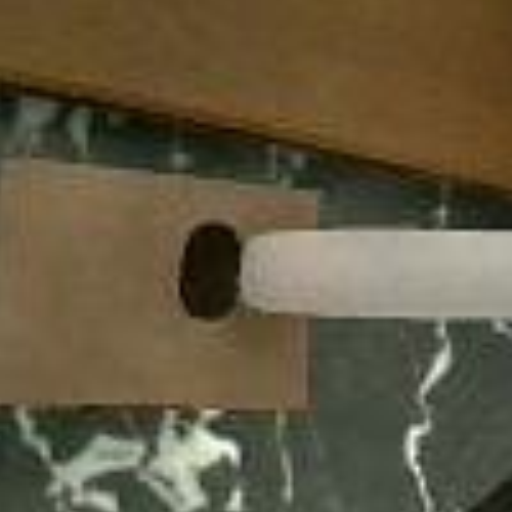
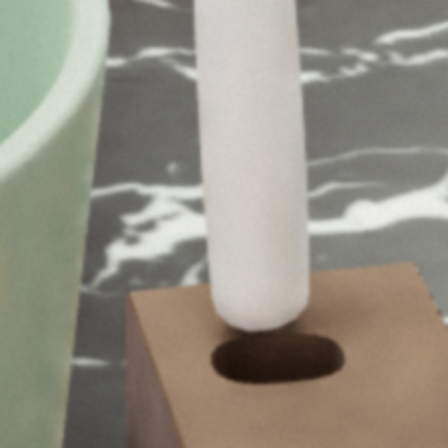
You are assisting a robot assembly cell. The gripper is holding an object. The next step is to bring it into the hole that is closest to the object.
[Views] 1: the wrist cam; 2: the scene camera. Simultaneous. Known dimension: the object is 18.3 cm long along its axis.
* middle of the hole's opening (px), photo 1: (210,271)
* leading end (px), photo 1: (246,271)
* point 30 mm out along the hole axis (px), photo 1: (269,275)
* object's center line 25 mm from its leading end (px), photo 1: (326,272)
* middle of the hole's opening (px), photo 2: (278,358)
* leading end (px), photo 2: (263,329)
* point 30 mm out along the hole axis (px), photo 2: (284,161)
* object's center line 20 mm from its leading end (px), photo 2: (254,189)
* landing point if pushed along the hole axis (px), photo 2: (263,331)
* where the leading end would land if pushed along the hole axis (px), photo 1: (245,271)
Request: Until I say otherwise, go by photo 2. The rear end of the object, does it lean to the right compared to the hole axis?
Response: no
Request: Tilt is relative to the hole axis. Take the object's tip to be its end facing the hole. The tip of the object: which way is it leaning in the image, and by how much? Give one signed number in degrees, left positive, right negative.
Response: -5°
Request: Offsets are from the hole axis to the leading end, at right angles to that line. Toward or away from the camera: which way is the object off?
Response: Away from the camera
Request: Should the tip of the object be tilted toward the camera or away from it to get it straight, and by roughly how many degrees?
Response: Away from the camera, 11°
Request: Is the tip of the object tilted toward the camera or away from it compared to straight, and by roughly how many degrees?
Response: Toward the camera, 11°
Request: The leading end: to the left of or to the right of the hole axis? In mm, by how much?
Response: 2.1 mm left
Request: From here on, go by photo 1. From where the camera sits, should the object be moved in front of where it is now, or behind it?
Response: in front
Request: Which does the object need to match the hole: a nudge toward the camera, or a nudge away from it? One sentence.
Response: It needs a nudge toward the camera.
